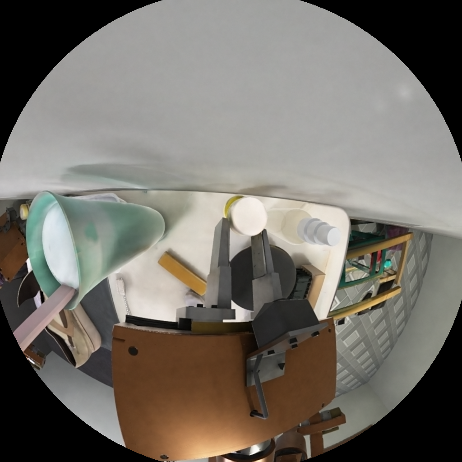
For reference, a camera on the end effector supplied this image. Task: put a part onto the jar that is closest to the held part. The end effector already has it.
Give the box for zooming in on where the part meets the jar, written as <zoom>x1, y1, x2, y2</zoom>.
<zoom>190, 160, 290, 260</zoom>
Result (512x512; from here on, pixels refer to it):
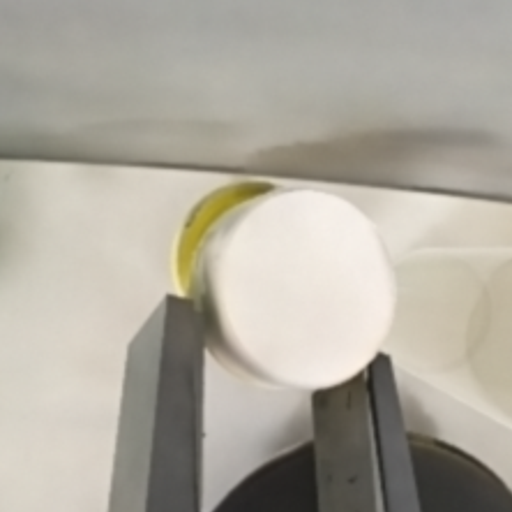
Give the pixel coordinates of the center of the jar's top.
(261, 262)
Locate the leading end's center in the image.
(276, 292)
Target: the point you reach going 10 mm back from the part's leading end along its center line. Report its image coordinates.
(302, 288)
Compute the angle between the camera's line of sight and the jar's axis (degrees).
5°
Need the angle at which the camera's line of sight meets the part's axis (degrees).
24°
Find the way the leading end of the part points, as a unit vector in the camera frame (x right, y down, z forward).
[-0.33, 0.00, 0.94]
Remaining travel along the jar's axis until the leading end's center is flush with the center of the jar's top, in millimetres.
Can't tell exactly from nearly end-on: about 15 to 32 mm. A side view would help.
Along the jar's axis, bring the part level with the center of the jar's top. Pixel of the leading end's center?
(264, 287)
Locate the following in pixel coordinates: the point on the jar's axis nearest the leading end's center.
(272, 263)
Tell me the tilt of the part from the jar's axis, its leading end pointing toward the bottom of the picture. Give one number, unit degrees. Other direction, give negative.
7
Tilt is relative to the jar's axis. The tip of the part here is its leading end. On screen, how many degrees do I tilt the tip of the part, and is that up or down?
7°, up
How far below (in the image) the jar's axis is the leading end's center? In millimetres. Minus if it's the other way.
5
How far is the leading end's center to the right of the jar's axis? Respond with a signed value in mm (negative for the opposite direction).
1
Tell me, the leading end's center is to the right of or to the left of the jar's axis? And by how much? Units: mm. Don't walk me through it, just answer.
right, 1 mm
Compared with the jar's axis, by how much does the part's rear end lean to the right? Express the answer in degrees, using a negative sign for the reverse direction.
18
